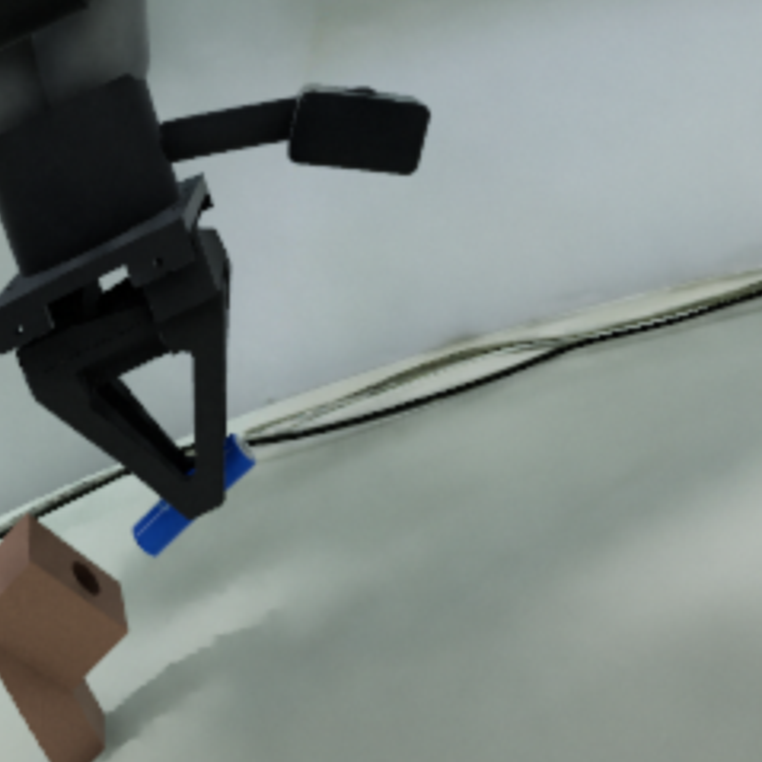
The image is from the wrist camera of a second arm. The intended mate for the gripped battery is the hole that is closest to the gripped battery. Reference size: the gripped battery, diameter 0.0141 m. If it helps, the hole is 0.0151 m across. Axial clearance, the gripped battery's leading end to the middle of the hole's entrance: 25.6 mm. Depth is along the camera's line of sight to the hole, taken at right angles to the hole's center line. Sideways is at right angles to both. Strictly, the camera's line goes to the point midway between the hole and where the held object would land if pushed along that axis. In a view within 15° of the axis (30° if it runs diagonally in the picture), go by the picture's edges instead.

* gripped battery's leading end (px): (143, 543)
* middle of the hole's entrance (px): (86, 578)
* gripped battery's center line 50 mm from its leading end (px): (246, 446)
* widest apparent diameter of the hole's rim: 41 px
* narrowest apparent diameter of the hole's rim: 16 px
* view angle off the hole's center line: 67°
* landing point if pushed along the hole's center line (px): (94, 591)
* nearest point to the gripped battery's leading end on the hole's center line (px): (134, 530)
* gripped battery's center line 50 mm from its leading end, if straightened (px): (247, 447)
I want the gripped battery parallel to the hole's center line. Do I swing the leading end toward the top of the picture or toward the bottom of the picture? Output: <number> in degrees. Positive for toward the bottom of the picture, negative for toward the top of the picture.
-1
